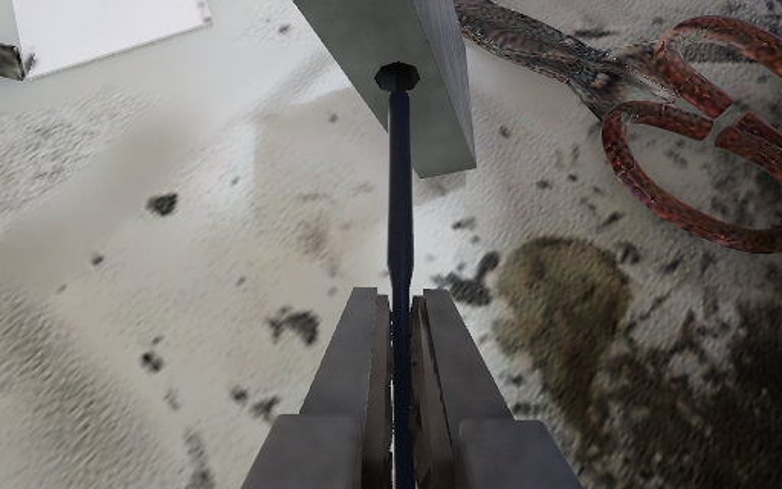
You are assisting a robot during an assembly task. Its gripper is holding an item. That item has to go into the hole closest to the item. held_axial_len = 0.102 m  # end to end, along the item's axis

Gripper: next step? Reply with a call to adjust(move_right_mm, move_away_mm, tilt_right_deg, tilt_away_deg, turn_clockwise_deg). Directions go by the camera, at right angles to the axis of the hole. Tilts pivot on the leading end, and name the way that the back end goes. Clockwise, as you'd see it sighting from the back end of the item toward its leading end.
adjust(-0.3, -0.5, 1, 14, 0)

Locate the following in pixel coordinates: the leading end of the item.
[399, 98]

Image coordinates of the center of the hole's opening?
[397, 78]

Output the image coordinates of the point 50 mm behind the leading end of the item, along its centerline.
[402, 283]

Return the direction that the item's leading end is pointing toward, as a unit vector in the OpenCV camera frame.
[0.00, -0.85, 0.52]

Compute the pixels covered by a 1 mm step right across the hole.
4.0

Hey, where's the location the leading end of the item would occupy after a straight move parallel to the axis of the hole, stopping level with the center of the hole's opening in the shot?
[398, 79]

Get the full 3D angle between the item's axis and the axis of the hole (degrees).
14 degrees
